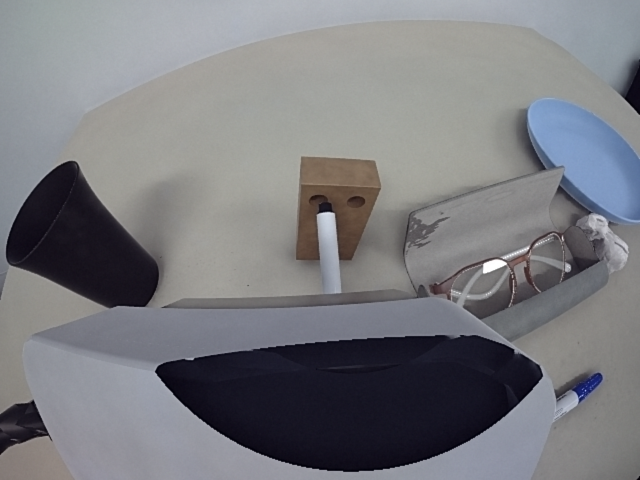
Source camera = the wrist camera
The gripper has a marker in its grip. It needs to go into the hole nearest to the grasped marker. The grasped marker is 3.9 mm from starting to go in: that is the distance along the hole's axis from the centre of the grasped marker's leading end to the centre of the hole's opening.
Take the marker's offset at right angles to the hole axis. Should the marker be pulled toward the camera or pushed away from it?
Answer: pushed
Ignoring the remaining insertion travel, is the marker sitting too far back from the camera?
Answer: No.
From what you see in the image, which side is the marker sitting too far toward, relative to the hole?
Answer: The right
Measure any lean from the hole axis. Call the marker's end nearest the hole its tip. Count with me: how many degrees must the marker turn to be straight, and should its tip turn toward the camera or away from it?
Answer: 22 degrees, away from the camera.
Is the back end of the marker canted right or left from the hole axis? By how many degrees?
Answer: 1° right
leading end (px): (324, 203)
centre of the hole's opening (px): (318, 200)
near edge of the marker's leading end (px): (324, 201)
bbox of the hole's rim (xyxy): [308, 194, 328, 206]
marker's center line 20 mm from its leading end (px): (328, 242)
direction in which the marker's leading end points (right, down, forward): [-0.08, -0.98, 0.17]
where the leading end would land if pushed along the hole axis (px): (324, 198)
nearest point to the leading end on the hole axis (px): (318, 206)
